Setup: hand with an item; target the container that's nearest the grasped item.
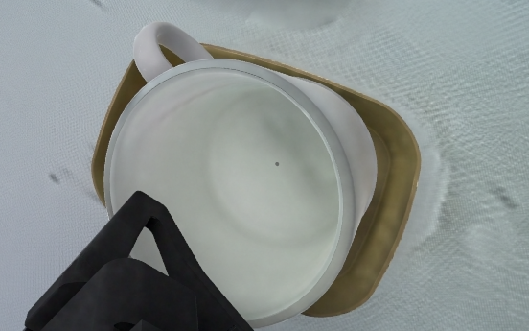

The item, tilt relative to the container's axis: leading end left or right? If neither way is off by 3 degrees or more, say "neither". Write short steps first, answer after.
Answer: Leading end at (281, 162)
50 mm back along its center line: (249, 175)
If it were straight, that would be at (267, 158)
The difference has a component of 19.1 px left
At about 2.55 px/mm, that's 19.1 / 2.55 = 7.5 mm
Its tail end leans asin(7.5 / 50) = 9° that way, so its leading end points right
Final answer: Right

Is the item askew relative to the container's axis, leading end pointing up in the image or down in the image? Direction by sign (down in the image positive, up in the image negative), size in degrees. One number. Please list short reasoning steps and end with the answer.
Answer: Leading end at (281, 162)
50 mm back along its center line: (249, 175)
If it were straight, that would be at (267, 158)
The difference has a component of 16.9 px down in the image
At about 2.56 px/mm, that's 16.9 / 2.56 = 6.6 mm
Its tail end leans asin(6.6 / 50) = 8° that way, so its leading end points up in the image
Final answer: -8
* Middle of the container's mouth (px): (234, 162)
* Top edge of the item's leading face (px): (274, 76)
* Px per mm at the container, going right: 1.8

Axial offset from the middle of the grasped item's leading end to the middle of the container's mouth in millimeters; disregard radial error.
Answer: Unclear when looking along the axis: probably 7 to 33 mm. A side view would settle it.
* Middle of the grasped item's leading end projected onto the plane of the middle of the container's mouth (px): (284, 163)
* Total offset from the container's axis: 26.8 mm
